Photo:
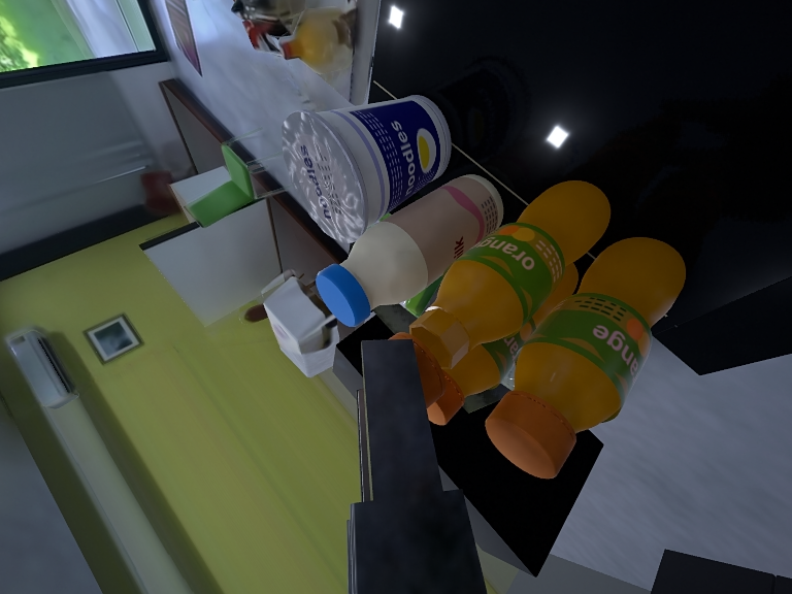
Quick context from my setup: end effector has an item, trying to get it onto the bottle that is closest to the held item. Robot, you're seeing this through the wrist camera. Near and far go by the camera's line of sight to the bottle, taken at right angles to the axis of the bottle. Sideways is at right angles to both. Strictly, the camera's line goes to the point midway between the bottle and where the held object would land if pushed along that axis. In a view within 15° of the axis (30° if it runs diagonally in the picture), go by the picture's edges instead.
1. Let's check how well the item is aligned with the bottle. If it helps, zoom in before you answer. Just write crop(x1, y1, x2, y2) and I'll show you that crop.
crop(380, 300, 510, 430)
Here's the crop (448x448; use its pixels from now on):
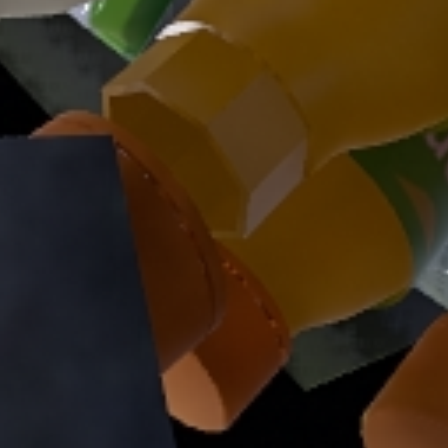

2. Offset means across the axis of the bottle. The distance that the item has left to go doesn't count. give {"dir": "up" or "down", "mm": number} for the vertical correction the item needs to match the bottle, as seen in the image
{"dir": "up", "mm": 2.0}

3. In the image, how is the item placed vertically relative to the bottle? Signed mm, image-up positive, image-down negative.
-2.0 mm

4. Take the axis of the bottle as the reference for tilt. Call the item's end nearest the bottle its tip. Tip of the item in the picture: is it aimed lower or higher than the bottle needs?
lower

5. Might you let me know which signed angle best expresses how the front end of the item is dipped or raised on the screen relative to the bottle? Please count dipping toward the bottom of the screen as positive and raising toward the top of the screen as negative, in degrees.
+5°

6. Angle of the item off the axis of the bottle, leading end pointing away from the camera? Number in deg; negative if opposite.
4

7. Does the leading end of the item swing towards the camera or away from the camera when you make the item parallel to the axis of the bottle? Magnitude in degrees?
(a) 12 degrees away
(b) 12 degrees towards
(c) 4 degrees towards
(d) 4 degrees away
c

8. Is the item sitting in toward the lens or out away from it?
in

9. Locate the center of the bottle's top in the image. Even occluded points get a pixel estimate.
(171, 162)

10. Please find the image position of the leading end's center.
(132, 221)

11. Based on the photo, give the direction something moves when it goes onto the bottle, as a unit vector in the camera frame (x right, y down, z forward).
[0.70, -0.53, 0.47]

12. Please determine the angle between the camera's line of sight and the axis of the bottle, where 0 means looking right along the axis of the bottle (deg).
63 degrees

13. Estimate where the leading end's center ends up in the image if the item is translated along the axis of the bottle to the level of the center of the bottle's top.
(186, 169)
